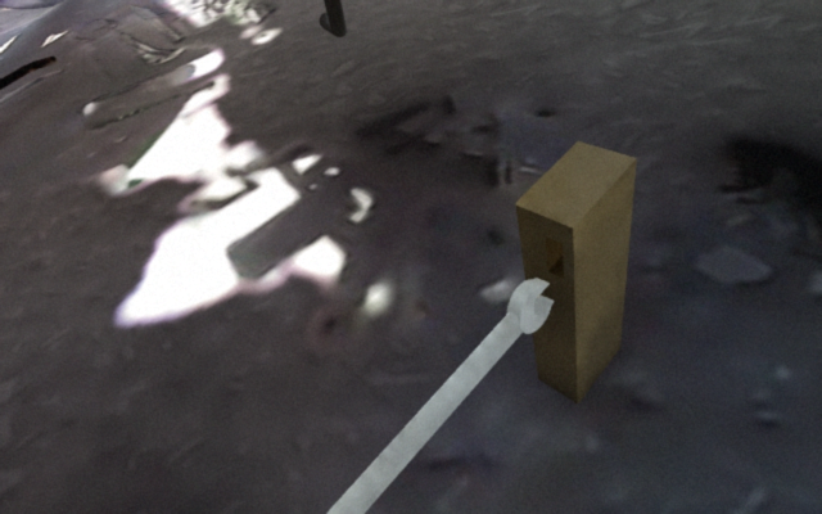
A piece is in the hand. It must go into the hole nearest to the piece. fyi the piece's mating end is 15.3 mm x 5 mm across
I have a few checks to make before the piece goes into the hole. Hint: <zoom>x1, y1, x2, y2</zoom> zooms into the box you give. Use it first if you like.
<zoom>380, 190, 670, 480</zoom>
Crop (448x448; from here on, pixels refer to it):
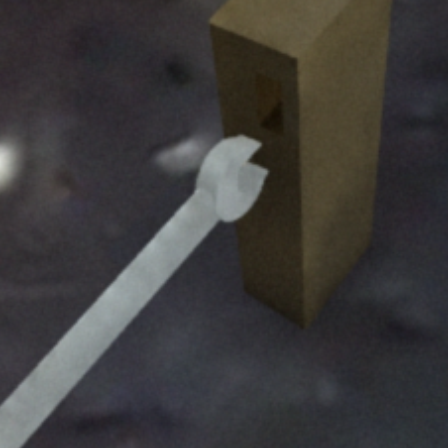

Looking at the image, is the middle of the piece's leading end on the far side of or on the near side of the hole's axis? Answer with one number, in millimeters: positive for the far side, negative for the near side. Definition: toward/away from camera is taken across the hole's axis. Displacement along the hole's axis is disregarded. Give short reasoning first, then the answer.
Leading end at [254, 152], hole at [269, 104]
Gap along the axis ≈ 7.2 mm
Pushed straight in, it lands at [276, 128]
Its miss has a component of 13.7 px to the far side
Scale that way ≈ 2.77 px/mm
Offset = 13.7 / 2.77 = 4.9 mm
Answer: 4.9

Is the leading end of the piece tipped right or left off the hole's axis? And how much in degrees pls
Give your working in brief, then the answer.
Leading end at [254, 152]
50 mm back along its center line: [81, 347]
If it were straight, that would be at [82, 348]
The difference has a component of 1.3 px left
At about 6.1 px/mm, that's 1.3 / 6.1 = 0.2 mm
Its rear end leans asin(0.2 / 50) = 0° that way
Answer: 0 deg

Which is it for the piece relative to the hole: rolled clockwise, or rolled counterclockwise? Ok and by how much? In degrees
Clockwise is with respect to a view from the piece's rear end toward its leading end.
8 deg counterclockwise

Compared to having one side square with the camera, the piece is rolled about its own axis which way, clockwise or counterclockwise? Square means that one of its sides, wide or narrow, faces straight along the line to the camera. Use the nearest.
Counterclockwise

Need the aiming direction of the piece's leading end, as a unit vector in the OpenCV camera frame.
[0.68, -0.63, 0.37]
